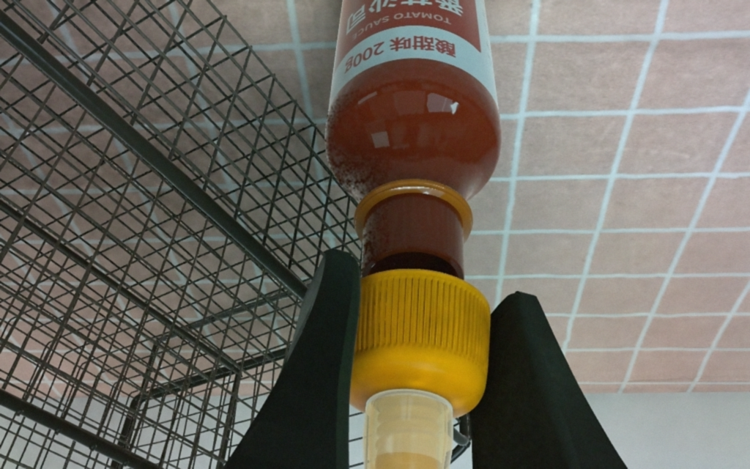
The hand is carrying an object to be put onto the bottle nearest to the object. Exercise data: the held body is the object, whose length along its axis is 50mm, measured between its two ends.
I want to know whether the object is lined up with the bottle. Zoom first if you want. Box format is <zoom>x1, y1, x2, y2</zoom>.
<zoom>210, 69, 610, 469</zoom>
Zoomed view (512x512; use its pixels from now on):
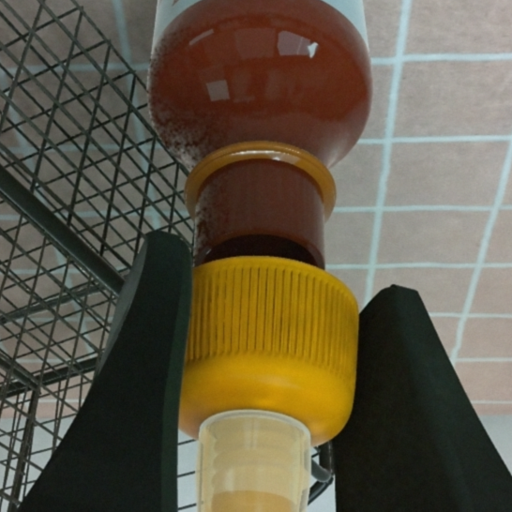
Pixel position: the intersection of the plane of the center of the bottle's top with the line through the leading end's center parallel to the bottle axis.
x=260, y=251
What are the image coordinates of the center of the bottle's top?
x=259, y=271
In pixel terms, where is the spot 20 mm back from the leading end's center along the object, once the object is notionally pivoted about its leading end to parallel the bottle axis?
x=260, y=416
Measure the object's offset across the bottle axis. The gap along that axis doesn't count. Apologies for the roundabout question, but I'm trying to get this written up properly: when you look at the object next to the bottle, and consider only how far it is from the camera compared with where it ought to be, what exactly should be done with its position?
Move it farther from the camera
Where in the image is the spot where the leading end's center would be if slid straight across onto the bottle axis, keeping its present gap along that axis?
x=259, y=328
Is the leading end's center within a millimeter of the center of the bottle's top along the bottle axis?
No
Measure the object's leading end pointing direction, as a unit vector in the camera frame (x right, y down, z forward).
[0.07, -0.80, 0.60]
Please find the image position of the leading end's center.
x=260, y=308
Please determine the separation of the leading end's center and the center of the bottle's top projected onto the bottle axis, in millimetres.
12.3
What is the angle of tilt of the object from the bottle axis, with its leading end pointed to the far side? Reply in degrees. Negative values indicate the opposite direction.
-5
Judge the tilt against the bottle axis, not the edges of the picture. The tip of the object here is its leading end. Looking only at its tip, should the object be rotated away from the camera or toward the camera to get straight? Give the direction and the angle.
Away from the camera, 5°
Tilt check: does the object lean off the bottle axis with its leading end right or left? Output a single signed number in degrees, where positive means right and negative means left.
2
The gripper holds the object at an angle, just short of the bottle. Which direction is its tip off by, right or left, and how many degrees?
Right, 2 degrees
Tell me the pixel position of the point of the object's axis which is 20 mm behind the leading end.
x=256, y=420
